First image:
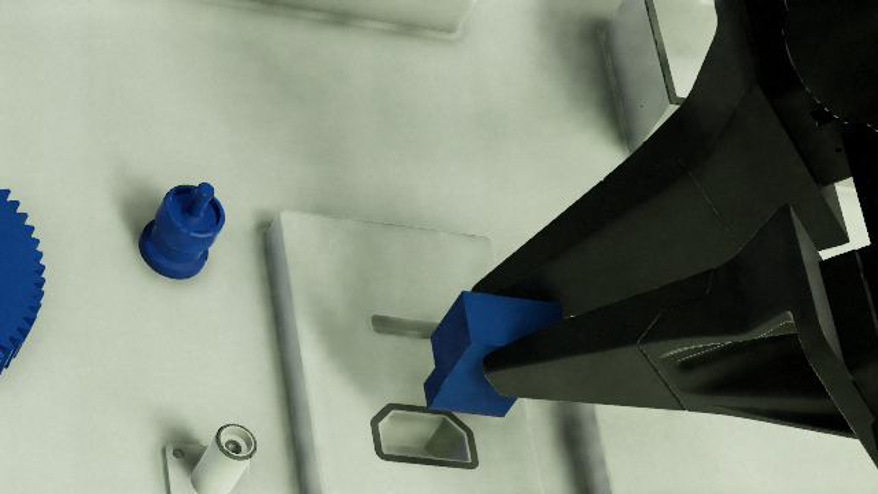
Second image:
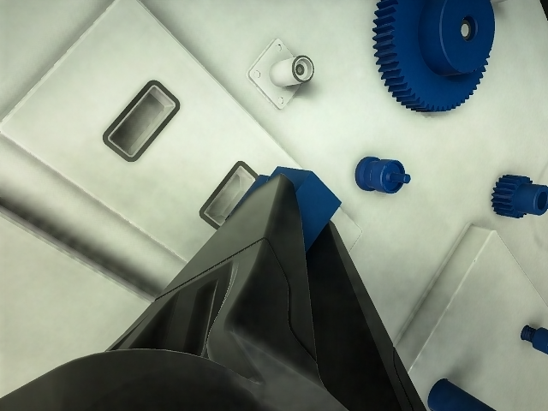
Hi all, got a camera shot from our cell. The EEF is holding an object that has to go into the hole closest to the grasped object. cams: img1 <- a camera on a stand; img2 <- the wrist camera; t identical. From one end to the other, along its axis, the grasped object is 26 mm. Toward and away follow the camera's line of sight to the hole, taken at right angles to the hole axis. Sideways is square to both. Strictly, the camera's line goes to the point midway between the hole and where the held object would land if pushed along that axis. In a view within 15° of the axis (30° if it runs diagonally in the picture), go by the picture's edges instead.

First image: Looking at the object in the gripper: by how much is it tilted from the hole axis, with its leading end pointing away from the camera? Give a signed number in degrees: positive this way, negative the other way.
1
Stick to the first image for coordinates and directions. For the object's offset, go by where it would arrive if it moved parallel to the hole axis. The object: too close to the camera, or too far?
Too close
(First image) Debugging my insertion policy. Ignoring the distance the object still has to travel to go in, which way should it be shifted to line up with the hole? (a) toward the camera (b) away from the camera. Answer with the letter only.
b
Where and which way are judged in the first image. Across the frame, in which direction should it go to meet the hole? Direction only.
left
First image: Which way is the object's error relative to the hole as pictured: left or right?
Right
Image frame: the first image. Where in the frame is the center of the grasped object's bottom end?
[462, 396]
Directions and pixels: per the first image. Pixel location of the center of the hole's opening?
[423, 435]
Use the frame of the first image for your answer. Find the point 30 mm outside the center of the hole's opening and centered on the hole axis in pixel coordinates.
[482, 351]
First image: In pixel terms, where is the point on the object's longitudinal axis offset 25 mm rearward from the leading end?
[513, 325]
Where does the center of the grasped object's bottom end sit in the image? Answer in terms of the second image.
[252, 205]
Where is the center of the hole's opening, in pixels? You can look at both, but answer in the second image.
[234, 199]
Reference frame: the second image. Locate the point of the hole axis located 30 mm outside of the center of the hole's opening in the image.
[280, 215]
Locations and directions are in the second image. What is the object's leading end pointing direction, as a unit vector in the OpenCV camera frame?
[-0.49, -0.15, 0.86]
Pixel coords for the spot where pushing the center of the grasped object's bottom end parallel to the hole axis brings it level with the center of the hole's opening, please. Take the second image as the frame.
[227, 196]
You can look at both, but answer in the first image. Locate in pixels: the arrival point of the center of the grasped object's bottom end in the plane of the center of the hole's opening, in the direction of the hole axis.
[428, 445]
